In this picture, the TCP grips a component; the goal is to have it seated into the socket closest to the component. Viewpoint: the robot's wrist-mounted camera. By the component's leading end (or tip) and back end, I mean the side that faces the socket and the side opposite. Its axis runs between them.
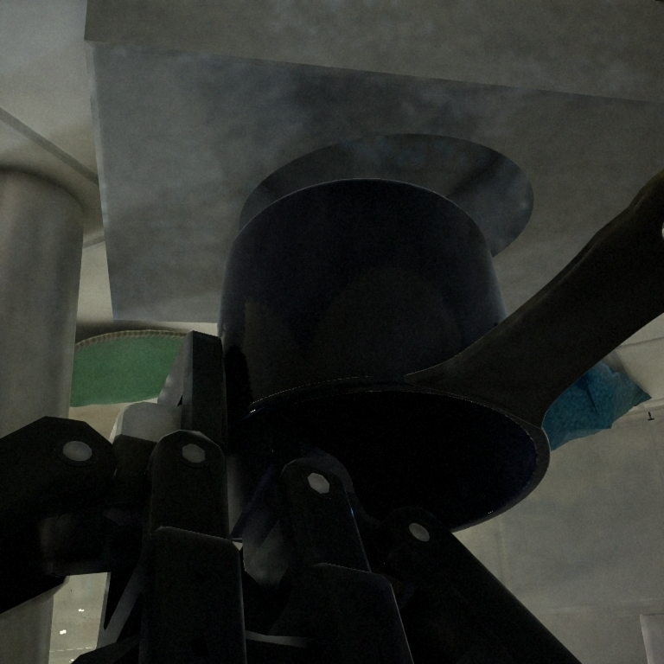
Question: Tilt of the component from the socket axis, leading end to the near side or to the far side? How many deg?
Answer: 13.8° to the far side

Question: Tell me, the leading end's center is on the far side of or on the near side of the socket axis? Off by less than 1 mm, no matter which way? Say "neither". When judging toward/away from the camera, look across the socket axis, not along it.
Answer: far side

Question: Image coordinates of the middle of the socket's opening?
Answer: [385, 226]

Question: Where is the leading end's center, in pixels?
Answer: [356, 271]

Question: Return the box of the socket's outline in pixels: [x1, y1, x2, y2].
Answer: [239, 134, 532, 291]

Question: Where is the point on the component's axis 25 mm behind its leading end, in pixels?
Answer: [362, 347]

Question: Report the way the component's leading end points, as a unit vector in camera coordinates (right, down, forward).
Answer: [-0.03, -0.80, 0.60]

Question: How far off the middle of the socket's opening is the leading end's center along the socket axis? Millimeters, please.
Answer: 11.0 mm

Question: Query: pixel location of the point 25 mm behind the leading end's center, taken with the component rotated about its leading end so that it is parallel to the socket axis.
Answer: [364, 358]

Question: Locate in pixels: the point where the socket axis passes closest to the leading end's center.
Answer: [389, 262]

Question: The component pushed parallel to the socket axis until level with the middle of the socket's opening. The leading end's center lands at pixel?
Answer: [353, 236]
